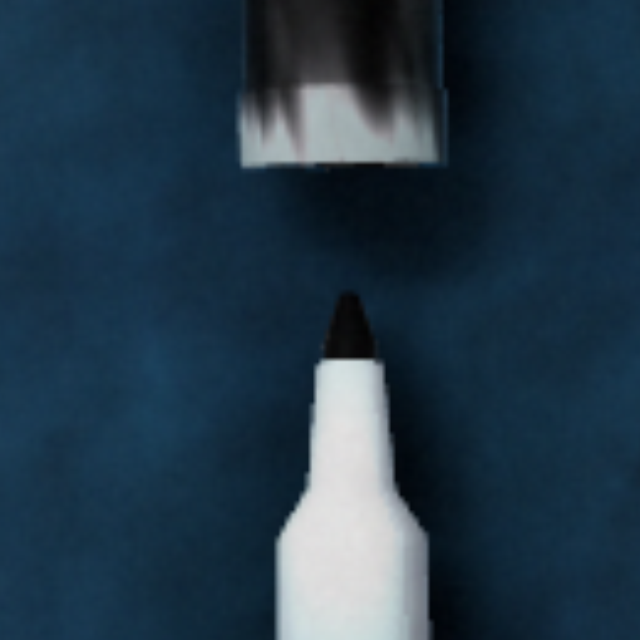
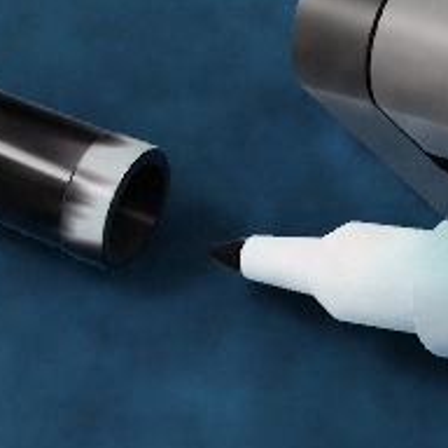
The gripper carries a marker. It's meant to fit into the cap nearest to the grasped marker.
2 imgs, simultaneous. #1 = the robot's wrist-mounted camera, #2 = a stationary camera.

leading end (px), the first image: [348, 294]
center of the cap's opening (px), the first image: [343, 165]
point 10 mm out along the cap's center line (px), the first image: [346, 290]
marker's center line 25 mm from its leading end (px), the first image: [353, 601]
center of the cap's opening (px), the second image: [137, 210]
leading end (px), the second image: [213, 251]
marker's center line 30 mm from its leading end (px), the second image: [420, 281]
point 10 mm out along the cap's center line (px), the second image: [208, 238]
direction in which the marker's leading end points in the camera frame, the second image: [-0.80, -0.14, 0.59]
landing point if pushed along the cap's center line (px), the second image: [139, 222]
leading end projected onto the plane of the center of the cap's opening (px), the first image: [346, 166]
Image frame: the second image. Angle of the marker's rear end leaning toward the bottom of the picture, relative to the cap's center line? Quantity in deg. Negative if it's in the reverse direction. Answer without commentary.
-11
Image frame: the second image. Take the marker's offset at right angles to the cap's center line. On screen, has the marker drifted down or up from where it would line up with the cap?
Down
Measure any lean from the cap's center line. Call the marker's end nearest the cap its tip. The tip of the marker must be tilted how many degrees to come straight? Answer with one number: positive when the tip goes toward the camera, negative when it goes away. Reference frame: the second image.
+15°
